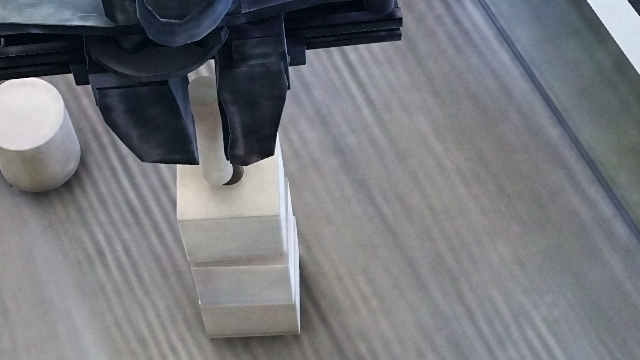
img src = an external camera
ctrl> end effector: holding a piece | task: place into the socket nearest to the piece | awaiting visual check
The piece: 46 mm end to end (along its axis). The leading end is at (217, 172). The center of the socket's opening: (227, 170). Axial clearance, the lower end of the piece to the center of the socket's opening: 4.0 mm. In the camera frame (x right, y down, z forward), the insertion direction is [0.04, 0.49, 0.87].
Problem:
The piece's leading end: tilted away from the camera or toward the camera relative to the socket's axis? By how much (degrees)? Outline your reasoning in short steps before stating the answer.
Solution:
If it were straight, the piece would be seen about 30° from end-on
It's seen about 27° from end-on
Its back end leans 30 - 27 = 3° toward the camera, so its leading end points away from the camera
=> away, 3°

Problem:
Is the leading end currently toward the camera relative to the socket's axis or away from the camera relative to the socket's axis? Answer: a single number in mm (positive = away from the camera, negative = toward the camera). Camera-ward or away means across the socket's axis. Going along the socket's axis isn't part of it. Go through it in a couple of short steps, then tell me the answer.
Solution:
Leading end at (217, 172), socket at (227, 170)
Gap along the axis ≈ 4.0 mm
Pushed straight in, it lands at (218, 179)
Its miss has a component of 6.7 px toward the camera
Scale that way ≈ 3.05 px/mm
Offset = 6.7 / 3.05 = 2.2 mm
=> -2.2
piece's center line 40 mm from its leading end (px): (205, 102)
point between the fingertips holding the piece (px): (208, 124)
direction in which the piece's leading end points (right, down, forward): [0.01, 0.44, 0.90]
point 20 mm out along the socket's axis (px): (220, 134)
